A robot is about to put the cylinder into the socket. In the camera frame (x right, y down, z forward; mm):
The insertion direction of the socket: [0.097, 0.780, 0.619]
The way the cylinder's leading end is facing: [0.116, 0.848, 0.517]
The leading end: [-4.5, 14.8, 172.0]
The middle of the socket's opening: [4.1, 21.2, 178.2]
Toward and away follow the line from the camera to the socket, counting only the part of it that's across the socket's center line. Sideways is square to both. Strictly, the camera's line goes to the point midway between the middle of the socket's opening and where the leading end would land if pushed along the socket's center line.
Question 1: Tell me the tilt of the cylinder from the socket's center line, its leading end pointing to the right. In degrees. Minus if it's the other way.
0

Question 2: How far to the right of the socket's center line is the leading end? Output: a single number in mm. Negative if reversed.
-7.7

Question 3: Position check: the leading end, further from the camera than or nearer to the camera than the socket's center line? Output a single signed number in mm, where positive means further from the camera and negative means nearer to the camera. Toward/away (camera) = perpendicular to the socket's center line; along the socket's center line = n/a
-0.2

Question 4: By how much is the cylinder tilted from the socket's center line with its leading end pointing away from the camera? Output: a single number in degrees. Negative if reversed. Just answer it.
-7
